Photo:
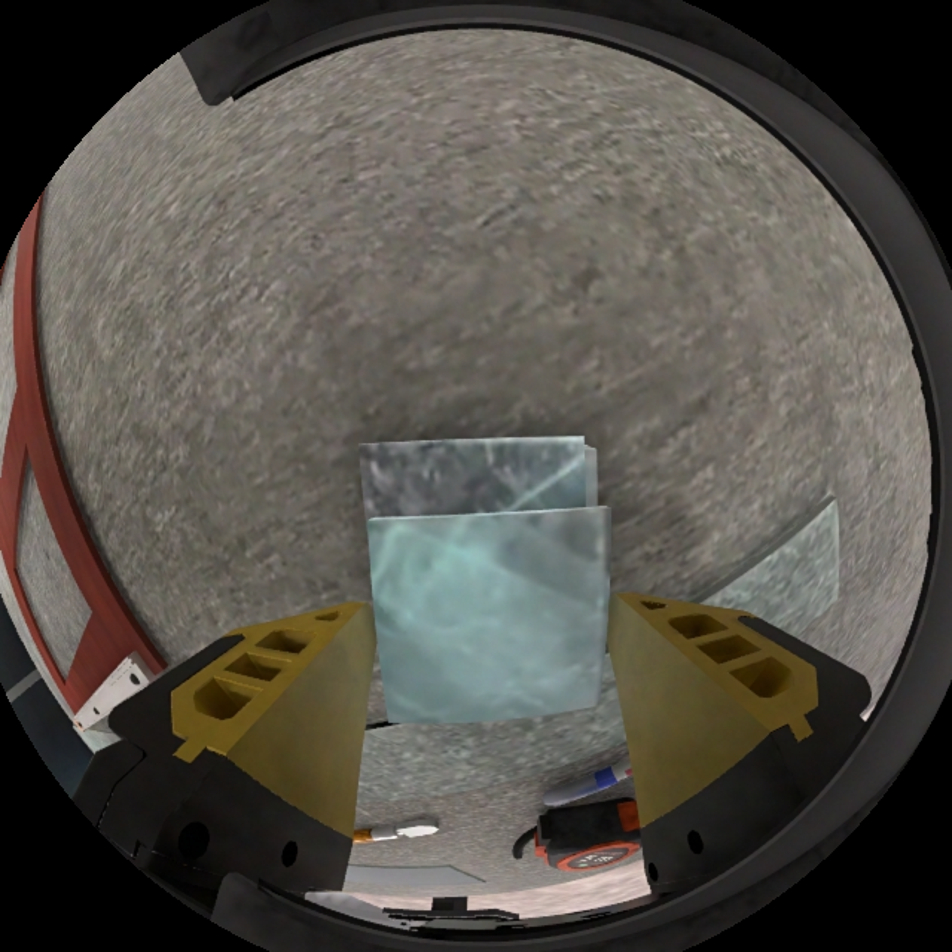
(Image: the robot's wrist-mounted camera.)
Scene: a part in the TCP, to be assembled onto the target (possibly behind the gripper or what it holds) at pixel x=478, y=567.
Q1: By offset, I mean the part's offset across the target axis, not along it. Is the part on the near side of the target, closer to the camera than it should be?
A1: No

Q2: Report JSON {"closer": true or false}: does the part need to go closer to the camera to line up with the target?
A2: {"closer": true}

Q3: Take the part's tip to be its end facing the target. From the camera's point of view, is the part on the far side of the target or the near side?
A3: The far side

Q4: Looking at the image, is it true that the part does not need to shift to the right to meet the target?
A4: Yes

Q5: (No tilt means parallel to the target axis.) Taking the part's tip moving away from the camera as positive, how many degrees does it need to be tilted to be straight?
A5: -10°

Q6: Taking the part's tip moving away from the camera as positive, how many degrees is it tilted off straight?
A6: 10°

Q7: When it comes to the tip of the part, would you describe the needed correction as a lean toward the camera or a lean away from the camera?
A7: Toward
